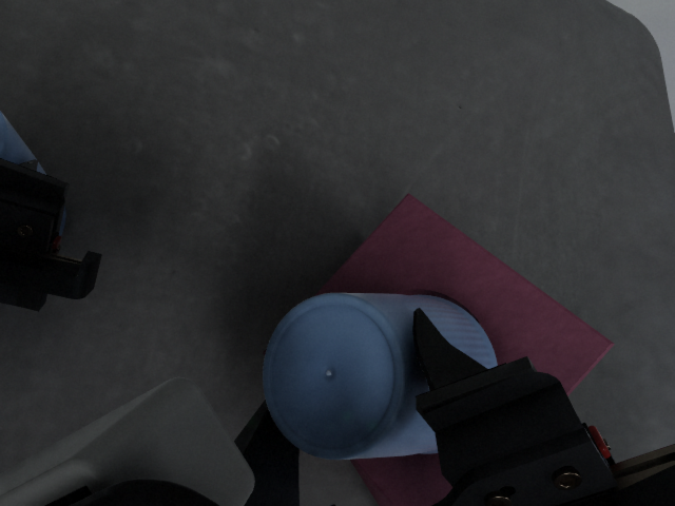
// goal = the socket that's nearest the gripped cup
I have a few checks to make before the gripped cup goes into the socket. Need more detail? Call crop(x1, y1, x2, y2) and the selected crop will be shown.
crop(270, 146, 630, 506)
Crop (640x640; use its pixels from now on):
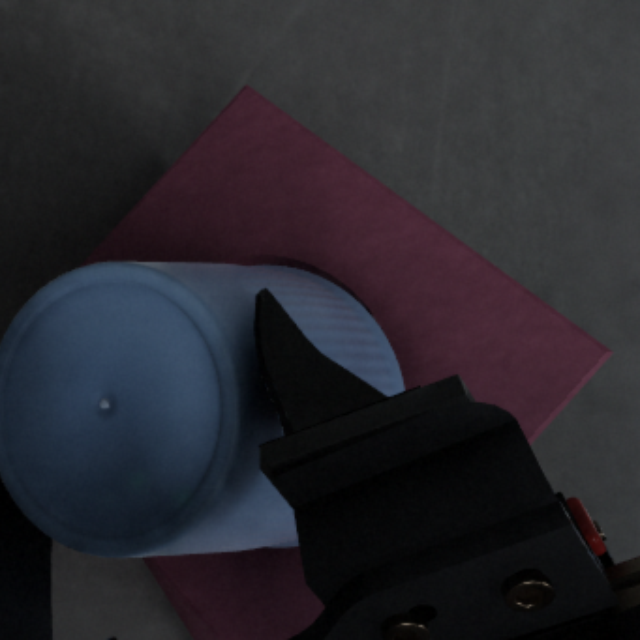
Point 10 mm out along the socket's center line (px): (250, 381)
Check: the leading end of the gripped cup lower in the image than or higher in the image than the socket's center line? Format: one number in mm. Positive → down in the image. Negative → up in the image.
5.6
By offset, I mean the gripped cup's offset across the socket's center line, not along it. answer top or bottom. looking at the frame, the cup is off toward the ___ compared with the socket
bottom
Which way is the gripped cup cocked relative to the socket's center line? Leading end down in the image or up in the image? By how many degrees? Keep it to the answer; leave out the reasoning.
Up, 5°
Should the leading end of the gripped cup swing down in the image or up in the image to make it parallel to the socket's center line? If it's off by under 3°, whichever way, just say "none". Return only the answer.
Down
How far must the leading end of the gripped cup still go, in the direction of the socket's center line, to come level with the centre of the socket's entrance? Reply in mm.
Hard to tell from nearly end-on: about 0 to 14 mm. A side view would settle it.
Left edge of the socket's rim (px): (128, 389)
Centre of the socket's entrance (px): (256, 385)
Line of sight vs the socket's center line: 12°
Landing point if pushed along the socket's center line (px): (268, 402)
